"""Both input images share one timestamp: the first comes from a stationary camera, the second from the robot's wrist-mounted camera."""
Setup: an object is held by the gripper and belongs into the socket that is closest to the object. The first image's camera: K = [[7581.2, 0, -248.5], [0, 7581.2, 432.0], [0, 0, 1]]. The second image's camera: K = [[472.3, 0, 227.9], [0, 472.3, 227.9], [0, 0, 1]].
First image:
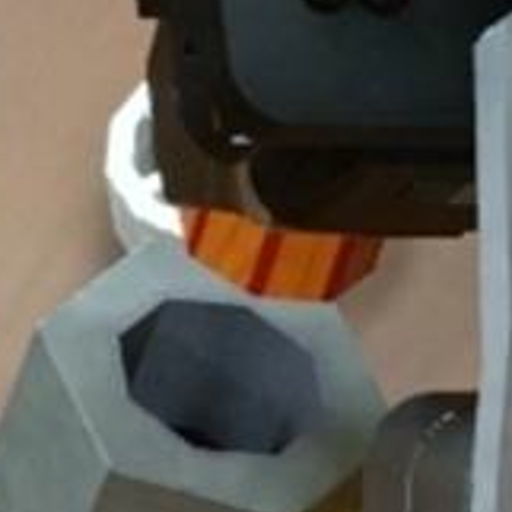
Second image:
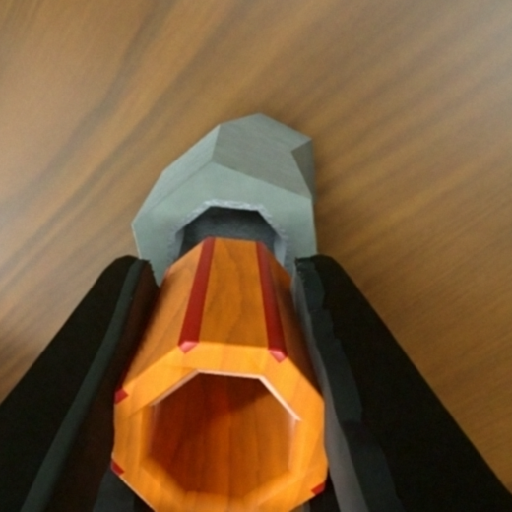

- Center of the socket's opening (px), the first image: [221, 376]
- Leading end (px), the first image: [272, 239]
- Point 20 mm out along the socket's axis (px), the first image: [272, 251]
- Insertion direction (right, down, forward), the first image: [-0.24, 0.67, 0.71]
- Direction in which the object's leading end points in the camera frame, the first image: [-0.22, 0.75, 0.63]
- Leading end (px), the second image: [228, 300]
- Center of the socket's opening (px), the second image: [228, 259]
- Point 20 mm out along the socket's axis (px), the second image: [225, 310]
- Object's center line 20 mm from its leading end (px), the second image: [225, 365]
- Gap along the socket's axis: 0.020 m
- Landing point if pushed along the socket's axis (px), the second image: [231, 250]
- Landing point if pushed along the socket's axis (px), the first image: [221, 363]

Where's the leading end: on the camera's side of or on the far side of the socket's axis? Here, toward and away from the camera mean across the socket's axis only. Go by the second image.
Camera's side

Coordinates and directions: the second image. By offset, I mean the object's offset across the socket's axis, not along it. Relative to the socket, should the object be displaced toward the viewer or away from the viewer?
Away from the viewer

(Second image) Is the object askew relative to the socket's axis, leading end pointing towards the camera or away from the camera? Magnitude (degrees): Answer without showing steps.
Away, 6°

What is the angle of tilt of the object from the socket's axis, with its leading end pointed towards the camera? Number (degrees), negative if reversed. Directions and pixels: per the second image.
-6
